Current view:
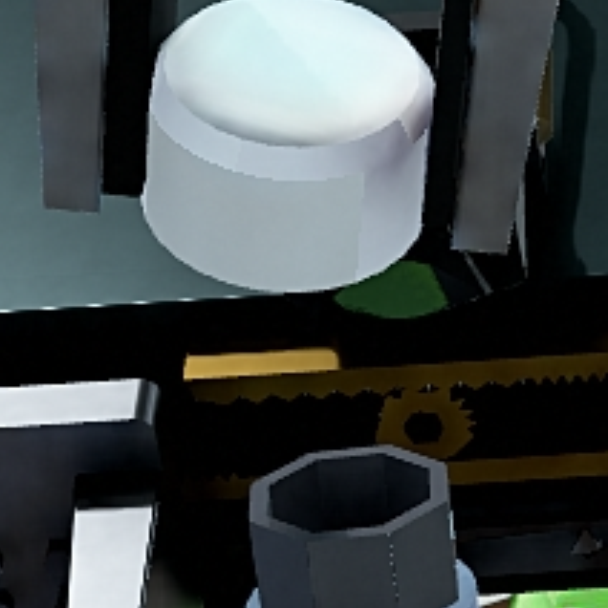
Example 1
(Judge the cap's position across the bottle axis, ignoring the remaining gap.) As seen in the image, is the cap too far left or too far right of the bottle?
Too far left

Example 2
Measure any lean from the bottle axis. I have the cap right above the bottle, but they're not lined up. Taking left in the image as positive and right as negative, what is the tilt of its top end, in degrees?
-8.0°

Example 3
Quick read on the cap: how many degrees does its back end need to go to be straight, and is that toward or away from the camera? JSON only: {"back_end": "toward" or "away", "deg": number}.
{"back_end": "away", "deg": 18.7}

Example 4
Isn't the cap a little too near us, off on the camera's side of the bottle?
Yes

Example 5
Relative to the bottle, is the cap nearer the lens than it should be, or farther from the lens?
Nearer

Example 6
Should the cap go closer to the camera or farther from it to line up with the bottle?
Farther
